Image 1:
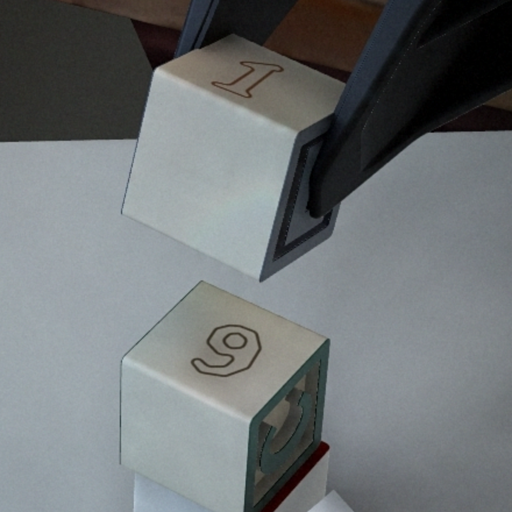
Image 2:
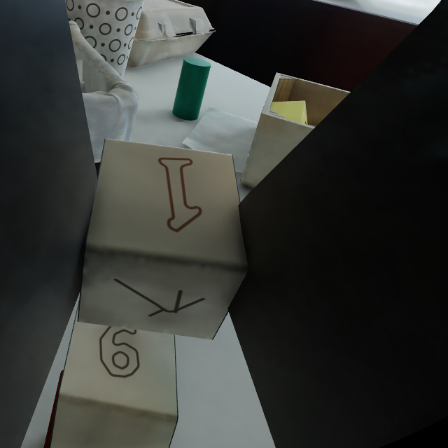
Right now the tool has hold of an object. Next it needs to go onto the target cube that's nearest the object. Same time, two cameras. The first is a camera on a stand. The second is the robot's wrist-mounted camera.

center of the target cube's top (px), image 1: (226, 347)
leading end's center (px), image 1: (227, 226)
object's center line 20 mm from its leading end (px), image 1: (253, 132)
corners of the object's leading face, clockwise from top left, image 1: (119, 216), (197, 172), (332, 236), (258, 284)
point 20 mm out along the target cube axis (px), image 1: (231, 270)
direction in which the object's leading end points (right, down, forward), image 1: [-0.21, 0.85, 0.48]
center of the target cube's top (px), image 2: (122, 351)
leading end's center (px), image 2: (147, 270)
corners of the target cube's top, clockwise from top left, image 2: (78, 297), (175, 315), (179, 420), (56, 397)
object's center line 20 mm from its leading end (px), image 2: (157, 222)
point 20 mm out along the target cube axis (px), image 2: (134, 297)
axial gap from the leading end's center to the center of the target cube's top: 0.0299 m
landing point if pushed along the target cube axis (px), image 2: (128, 352)
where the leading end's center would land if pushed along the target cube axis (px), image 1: (220, 343)

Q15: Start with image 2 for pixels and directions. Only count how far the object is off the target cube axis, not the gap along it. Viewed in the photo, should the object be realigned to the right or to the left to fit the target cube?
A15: Left

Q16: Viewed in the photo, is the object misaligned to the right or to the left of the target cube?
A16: Right

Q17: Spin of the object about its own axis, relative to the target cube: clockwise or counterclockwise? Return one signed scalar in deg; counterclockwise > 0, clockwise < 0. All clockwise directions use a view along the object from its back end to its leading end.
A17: 1

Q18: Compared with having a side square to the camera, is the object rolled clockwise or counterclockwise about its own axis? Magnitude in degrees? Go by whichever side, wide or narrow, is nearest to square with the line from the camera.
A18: counterclockwise, 9°

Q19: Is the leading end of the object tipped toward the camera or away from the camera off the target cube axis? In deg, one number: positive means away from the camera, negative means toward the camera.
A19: 17

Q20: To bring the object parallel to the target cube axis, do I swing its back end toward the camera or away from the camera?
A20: away

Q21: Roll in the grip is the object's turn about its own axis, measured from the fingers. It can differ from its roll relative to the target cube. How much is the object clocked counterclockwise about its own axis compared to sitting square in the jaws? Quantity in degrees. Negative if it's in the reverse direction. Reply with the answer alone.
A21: 2

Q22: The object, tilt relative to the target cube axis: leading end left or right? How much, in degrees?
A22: right, 1°

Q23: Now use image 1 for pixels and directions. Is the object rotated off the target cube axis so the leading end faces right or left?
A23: left

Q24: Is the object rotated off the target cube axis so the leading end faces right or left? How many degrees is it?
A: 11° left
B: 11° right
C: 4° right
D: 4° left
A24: A
